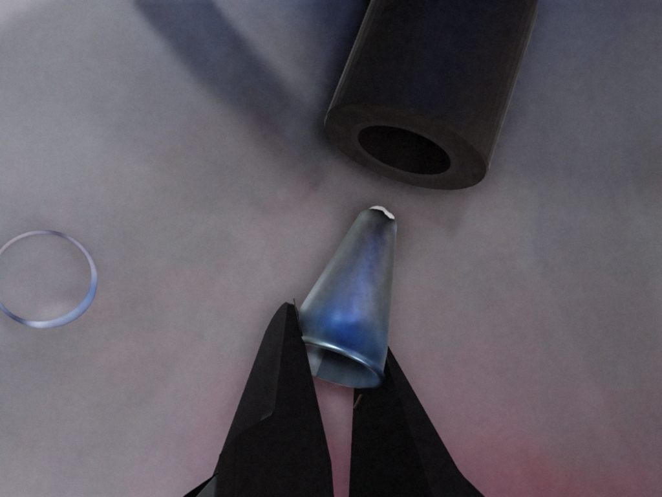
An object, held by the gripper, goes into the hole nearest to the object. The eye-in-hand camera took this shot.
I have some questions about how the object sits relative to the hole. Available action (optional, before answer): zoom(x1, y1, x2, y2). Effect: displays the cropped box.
zoom(190, 50, 570, 430)
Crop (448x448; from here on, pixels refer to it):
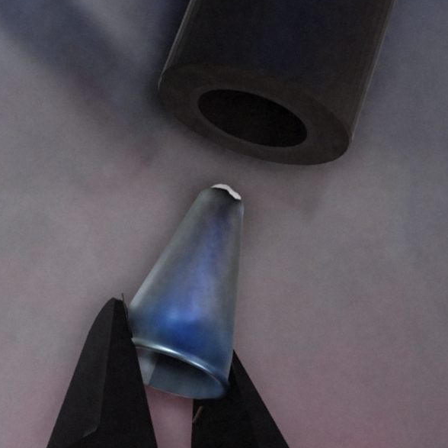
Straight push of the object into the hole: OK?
No. Swing the object's tail end 12.5° away from the camera, pivoting on its leading end. Move the object 5.8 mm towards the camera. Then push it straight in.
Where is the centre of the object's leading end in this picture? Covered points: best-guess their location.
[225, 190]
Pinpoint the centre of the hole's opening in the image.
[251, 119]
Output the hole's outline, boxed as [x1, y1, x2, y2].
[197, 89, 307, 147]
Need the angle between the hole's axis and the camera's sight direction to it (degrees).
66.3°
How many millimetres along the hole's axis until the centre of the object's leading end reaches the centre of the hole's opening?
10.0 mm
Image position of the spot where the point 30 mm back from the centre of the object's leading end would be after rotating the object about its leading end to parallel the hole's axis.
[160, 375]
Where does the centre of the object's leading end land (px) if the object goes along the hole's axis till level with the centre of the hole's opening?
[245, 133]
